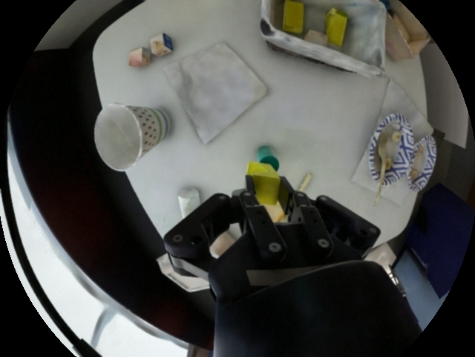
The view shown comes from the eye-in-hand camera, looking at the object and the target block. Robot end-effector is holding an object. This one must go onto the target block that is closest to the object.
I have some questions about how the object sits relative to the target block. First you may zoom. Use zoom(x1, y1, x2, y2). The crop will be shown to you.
zoom(210, 120, 310, 220)
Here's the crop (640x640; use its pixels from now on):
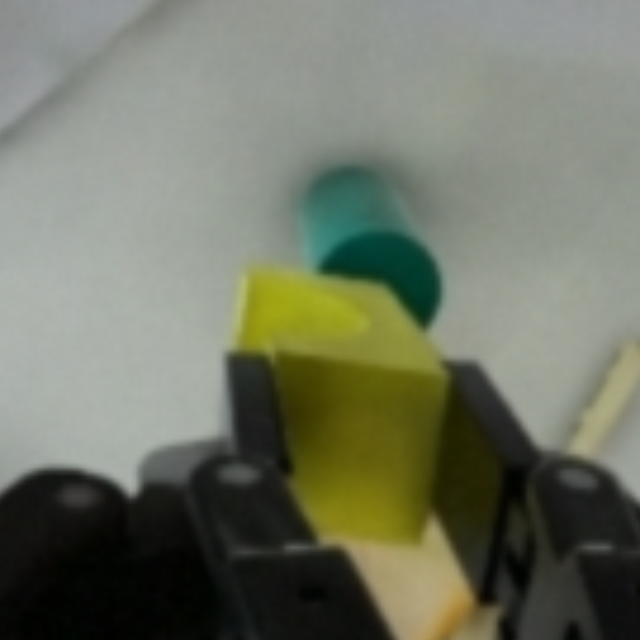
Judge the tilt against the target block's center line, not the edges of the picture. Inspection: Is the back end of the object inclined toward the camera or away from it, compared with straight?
The back end is inclined 5° toward the camera.
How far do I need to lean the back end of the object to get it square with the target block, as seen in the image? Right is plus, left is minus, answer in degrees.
-5°
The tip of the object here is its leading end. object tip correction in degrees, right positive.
5
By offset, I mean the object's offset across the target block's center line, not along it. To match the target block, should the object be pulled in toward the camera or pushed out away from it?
Pulled in
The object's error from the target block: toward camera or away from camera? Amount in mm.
Away from camera, 1.9 mm.
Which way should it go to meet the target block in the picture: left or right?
Right
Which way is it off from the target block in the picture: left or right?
Left
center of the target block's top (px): [377, 294]
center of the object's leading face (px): [303, 341]
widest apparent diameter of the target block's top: 132 px
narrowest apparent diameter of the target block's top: 122 px
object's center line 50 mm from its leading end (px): [341, 430]
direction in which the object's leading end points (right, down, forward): [-0.01, -0.32, 0.95]
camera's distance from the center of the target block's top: 22.8 cm
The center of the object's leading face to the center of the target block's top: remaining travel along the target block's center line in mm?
Can't tell exactly from this far: probably 5 to 29 mm. A closer look would settle it.
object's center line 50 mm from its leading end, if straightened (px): [320, 460]
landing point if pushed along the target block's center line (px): [301, 321]
